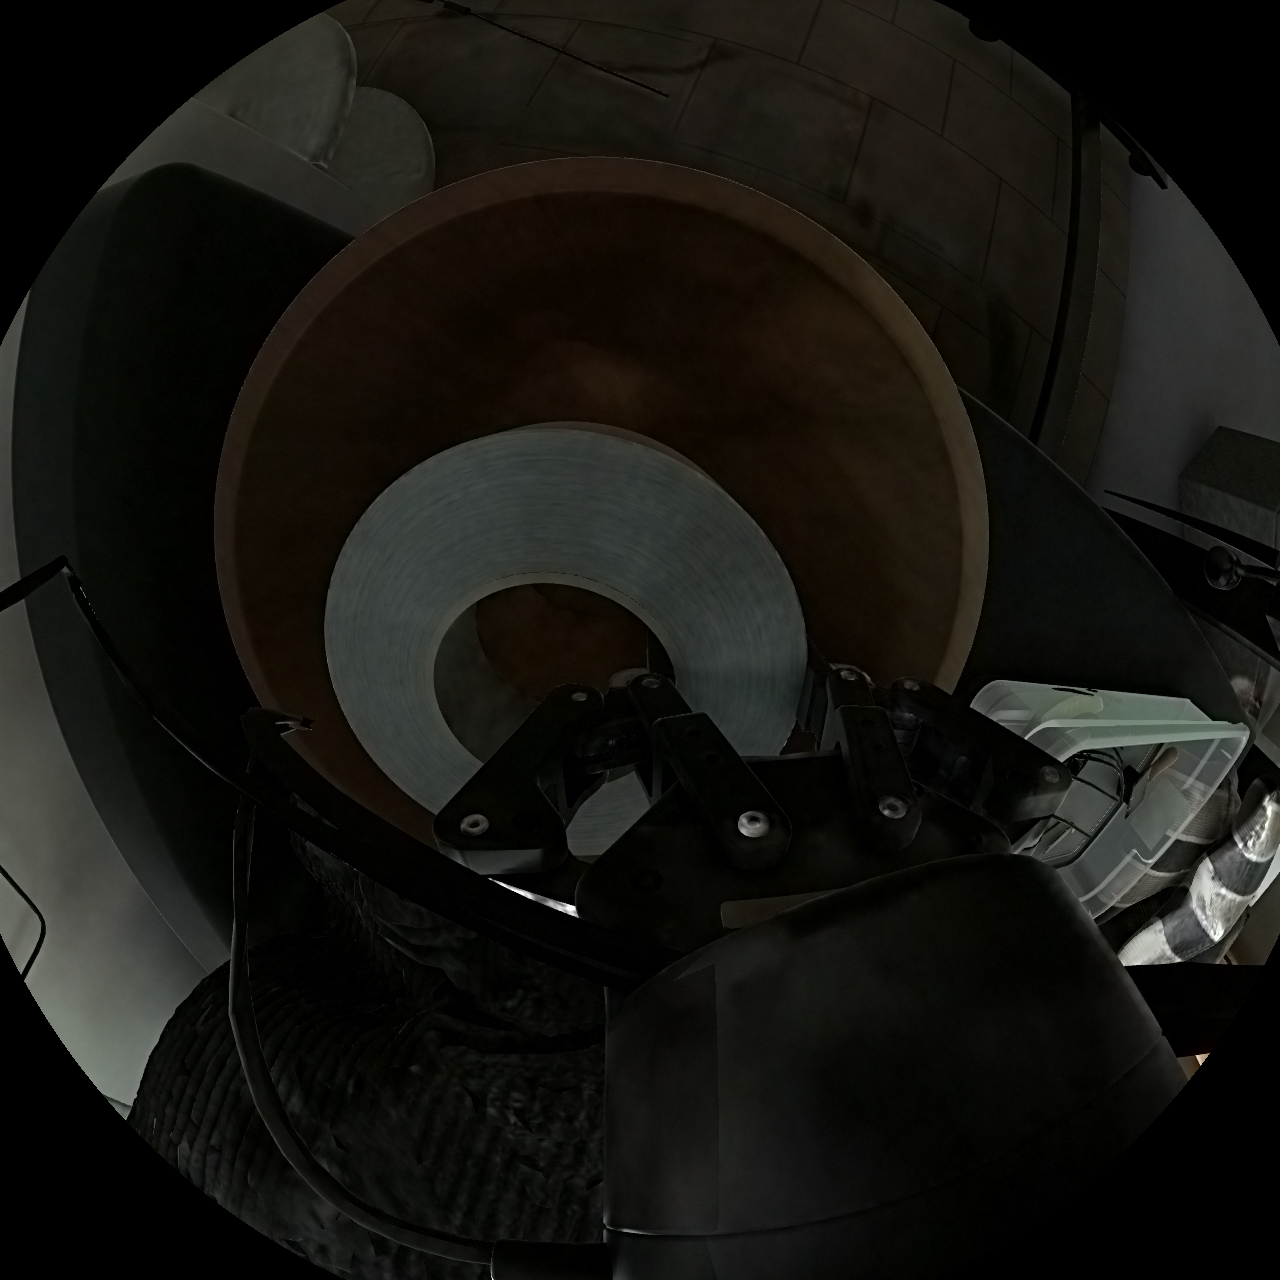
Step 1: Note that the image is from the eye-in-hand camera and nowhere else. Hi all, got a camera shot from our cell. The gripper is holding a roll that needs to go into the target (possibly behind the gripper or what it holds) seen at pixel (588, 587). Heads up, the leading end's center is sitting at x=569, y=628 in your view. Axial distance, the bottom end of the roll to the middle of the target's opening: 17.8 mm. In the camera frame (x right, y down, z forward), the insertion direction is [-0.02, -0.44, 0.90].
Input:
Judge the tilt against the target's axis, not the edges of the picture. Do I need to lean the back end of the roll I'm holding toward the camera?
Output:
Yes.

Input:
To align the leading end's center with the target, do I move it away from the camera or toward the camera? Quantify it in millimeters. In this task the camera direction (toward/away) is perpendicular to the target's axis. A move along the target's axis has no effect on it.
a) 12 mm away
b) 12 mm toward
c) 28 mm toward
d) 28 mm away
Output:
b

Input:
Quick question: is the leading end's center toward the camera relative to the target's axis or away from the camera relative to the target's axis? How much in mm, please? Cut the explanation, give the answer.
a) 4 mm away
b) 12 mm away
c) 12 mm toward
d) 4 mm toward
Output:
b

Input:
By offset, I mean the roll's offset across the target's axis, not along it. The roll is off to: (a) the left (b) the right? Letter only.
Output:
a

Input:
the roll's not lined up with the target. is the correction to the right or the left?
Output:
to the right
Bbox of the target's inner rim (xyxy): [318, 273, 878, 808]
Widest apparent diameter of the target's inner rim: 561 px
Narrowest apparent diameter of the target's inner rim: 532 px
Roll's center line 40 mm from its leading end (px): x=555, y=685
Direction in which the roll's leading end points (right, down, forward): [-0.02, -0.47, 0.88]
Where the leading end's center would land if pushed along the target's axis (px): x=574, y=610
